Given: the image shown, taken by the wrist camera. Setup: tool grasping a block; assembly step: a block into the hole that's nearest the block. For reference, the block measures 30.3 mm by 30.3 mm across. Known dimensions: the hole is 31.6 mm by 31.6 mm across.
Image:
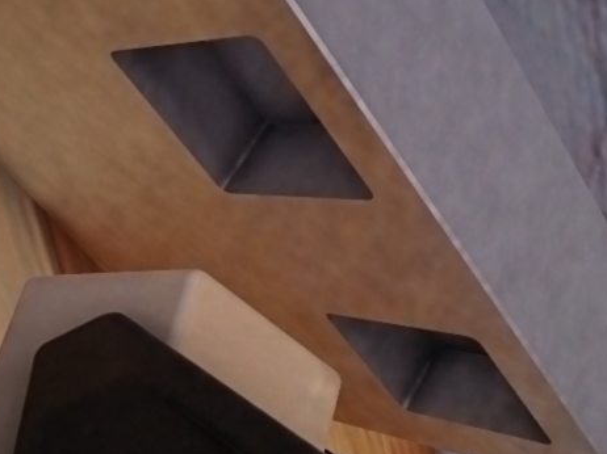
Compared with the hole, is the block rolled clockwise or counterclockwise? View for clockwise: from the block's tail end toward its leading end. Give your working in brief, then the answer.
Across its leading end, its midline runs from [105, 267] to [253, 371]
Matched to the hole, that would run from [101, 268] to [257, 371]
So it's rolled about 2° clockwise
So: Clockwise
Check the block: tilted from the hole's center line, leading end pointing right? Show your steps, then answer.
Leading end at [184, 323]
10 mm back along its center line: [161, 398]
If it were straight, that would be at [142, 389]
The difference has a component of 20.8 px right
At about 8.25 px/mm, that's 20.8 / 8.25 = 2.5 mm
Its tail end leans asin(2.5 / 10) = 14° that way, so its leading end points left
So: No
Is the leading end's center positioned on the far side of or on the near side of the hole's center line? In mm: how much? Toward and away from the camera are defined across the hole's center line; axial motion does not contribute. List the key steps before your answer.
Leading end at [184, 323], hole at [238, 124]
Gap along the axis ≈ 31.3 mm
Pushed straight in, it lands at [303, 138]
Its miss has a component of 23.5 px to the near side
Scale that way ≈ 3.53 px/mm
Offset = 23.5 / 3.53 = 6.7 mm
So: Near side, 6.7 mm
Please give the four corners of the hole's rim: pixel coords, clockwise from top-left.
[106, 51], [257, 34], [378, 201], [223, 193]
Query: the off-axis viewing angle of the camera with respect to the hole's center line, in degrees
62 degrees
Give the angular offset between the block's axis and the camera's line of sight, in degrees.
72 degrees
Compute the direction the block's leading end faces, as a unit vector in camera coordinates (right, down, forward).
[0.30, -0.87, 0.38]
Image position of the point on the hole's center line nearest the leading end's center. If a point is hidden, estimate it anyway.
[119, 298]
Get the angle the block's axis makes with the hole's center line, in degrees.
15 degrees
